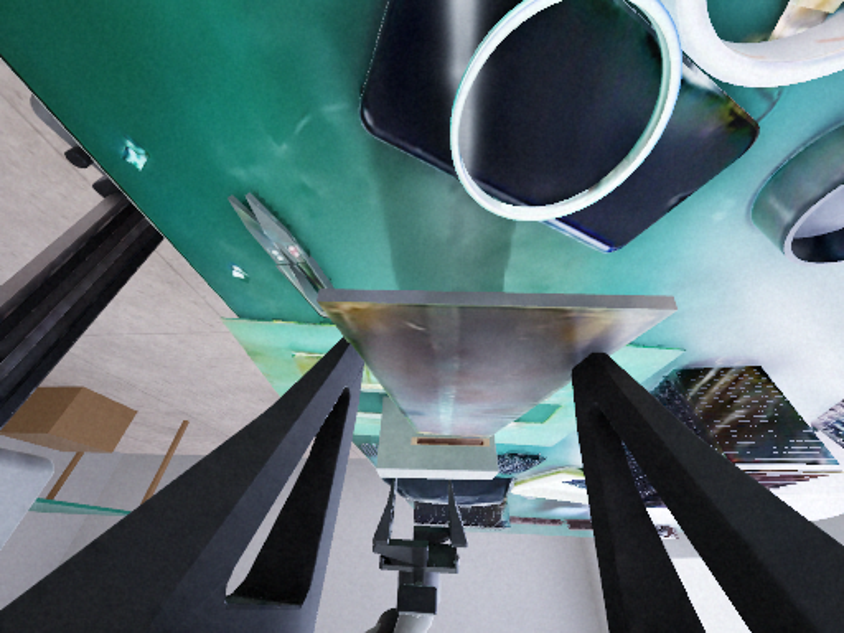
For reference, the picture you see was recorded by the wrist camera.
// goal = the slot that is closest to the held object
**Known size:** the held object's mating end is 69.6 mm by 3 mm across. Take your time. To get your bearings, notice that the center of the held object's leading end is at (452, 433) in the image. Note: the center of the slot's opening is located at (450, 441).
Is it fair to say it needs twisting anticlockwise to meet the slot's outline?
Yes

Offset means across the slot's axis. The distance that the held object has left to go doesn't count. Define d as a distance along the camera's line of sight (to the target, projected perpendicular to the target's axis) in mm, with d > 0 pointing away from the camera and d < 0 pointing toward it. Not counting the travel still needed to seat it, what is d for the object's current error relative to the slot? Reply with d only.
-6.9

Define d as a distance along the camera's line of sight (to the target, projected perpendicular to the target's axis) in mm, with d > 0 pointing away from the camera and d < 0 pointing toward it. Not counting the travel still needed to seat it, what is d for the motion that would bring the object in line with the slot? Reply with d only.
6.9

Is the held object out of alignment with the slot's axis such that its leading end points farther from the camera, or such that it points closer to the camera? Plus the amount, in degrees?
12° farther

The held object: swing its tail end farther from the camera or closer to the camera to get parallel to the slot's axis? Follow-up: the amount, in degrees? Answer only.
12° farther
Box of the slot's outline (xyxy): [417, 437, 483, 445]
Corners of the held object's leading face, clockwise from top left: (417, 430), (488, 434), (489, 437), (416, 433)
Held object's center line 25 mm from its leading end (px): (453, 431)
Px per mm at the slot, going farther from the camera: 0.9
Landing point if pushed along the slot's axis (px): (448, 447)
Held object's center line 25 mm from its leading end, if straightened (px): (455, 425)
